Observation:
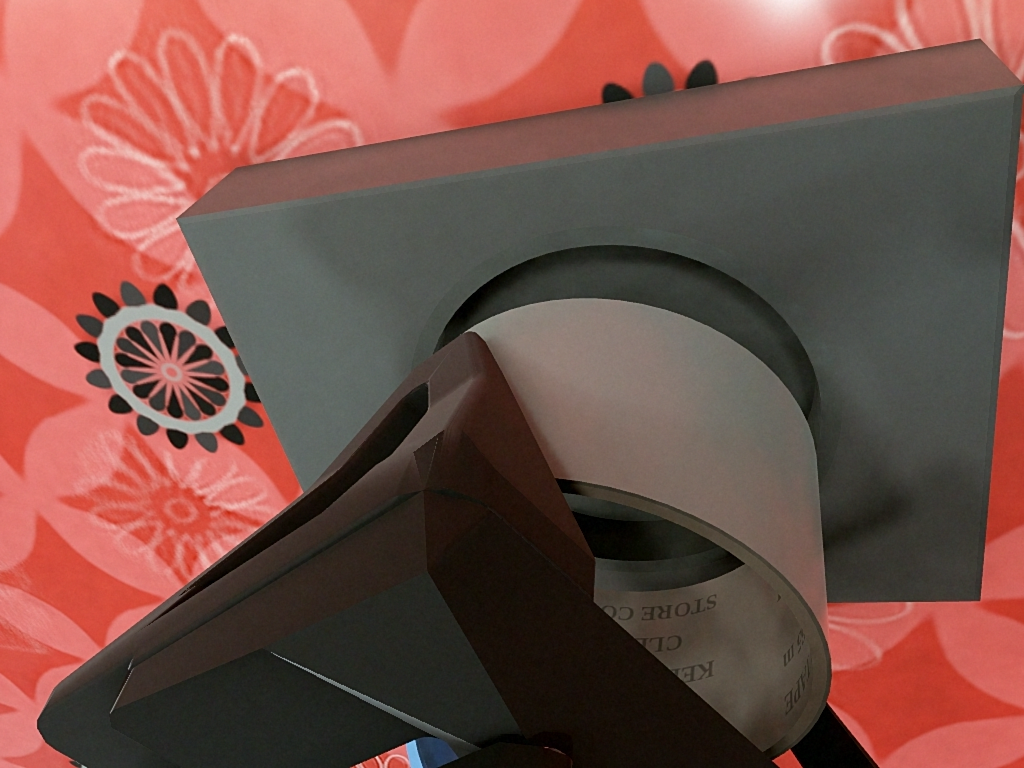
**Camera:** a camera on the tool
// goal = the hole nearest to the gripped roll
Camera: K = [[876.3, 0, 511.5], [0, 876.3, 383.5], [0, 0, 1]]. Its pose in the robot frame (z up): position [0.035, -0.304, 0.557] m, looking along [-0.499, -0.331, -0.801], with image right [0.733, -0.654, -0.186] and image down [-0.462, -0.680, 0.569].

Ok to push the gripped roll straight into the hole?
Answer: Not yet. Swing the gripped roll's tail end 4° towards the camera, pivoting on its leading end. Shift the gripped roll 1.4 mm away from the camera. Then push it straight in.

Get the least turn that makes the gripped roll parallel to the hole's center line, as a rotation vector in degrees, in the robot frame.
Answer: [-2, 4, 0]

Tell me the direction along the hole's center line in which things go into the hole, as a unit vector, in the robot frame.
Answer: [0.00, 0.00, -1.00]

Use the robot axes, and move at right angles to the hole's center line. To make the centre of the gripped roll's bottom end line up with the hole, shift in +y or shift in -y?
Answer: -y

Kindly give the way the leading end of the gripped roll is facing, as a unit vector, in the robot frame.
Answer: [0.06, 0.03, -1.00]
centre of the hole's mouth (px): (615, 422)
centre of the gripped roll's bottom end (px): (603, 469)
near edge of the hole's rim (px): (643, 246)
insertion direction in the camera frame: [0.19, -0.57, 0.80]
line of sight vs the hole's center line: 38°
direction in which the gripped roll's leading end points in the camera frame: [0.21, -0.62, 0.76]
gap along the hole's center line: 17.8 mm
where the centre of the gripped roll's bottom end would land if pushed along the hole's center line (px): (611, 416)
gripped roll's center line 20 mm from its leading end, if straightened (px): (592, 538)
